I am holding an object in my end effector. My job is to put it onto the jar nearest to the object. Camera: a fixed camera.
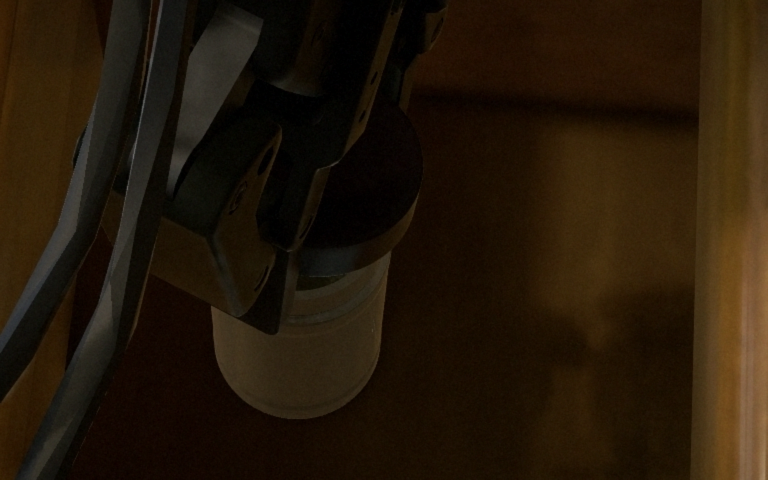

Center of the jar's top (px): (297, 216)
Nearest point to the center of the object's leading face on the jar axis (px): (296, 185)
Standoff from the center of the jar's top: 17.4 mm
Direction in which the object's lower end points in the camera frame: [-0.14, 0.52, 0.84]

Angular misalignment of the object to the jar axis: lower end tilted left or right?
Left

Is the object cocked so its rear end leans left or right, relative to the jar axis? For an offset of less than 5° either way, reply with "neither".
Right
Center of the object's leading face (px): (311, 186)
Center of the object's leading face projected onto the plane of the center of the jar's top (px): (311, 216)

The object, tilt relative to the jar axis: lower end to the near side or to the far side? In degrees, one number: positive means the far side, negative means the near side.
-10.9
